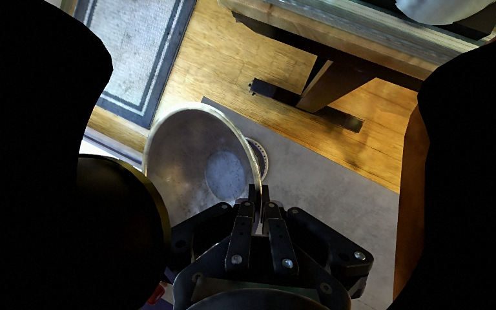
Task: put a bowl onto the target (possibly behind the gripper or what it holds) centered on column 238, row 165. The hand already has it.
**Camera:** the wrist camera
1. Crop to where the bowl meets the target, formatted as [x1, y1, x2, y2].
[160, 80, 300, 220]
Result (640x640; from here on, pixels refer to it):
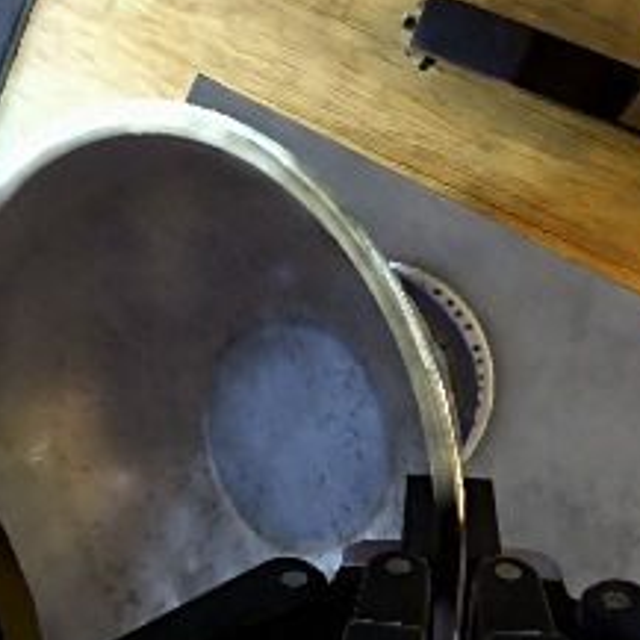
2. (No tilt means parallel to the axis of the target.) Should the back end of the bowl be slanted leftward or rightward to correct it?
It should be slanted rightward.
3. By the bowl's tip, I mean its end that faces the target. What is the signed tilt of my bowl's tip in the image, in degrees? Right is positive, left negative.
23°
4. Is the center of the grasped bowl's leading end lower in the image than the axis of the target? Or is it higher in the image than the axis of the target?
Lower
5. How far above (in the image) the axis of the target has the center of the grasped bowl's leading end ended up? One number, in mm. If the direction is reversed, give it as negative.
-9.2
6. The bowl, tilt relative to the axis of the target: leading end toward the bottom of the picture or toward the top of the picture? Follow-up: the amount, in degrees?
0°
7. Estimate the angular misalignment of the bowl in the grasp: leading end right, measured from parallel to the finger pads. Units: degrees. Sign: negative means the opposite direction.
27
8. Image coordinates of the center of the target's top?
(356, 389)
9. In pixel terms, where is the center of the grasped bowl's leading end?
(291, 428)
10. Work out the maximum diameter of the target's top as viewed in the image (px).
242
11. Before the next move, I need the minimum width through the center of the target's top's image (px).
234
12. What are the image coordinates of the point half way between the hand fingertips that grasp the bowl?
(446, 514)
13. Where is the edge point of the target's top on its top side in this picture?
(356, 266)
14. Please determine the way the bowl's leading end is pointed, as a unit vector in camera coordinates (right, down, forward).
[0.49, -0.08, 0.87]
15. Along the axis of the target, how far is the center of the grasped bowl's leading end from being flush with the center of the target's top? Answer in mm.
Unclear when looking along the axis: roughly 23 to 56 mm. A look from the side would settle it.
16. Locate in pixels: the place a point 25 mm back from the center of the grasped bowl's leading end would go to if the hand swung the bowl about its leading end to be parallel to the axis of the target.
(272, 443)
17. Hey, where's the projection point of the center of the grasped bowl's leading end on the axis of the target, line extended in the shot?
(340, 403)
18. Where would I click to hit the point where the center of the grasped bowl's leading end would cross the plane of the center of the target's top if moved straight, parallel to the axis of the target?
(312, 411)
